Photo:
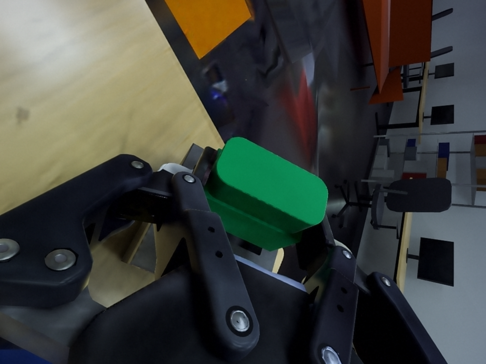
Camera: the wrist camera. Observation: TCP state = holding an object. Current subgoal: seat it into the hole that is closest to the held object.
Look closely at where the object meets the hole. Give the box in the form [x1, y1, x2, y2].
[130, 140, 320, 330]
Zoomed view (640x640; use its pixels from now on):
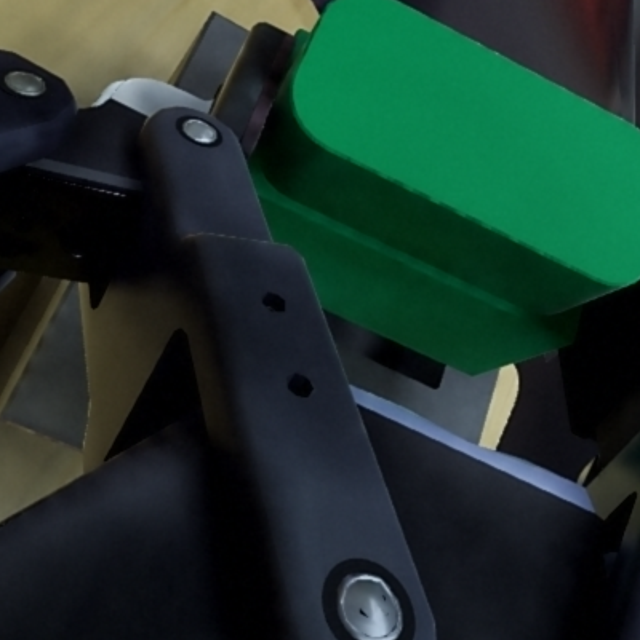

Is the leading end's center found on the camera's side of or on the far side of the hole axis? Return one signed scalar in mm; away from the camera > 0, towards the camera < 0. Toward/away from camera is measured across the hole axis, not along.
2.3

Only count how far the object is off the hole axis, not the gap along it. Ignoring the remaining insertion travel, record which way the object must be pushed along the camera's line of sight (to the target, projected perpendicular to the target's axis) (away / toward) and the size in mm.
Toward, 2.3 mm

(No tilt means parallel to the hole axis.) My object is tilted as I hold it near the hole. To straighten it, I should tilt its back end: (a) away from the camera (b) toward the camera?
a

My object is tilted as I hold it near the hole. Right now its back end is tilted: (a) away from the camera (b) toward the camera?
b

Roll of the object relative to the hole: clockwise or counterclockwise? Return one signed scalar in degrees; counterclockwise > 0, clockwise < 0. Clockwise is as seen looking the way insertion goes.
-1

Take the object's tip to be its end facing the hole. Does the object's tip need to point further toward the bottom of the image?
No

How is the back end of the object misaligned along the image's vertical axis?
Tilted up
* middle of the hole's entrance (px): x=334, y=256
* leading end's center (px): x=361, y=245
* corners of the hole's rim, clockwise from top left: x=228, y=118, x=481, y=251, x=438, y=391, x=159, y=261
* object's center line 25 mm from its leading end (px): x=407, y=206
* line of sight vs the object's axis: 25°
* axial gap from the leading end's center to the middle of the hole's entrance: 9.4 mm
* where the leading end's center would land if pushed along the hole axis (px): x=343, y=252
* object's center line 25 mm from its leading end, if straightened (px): x=418, y=221
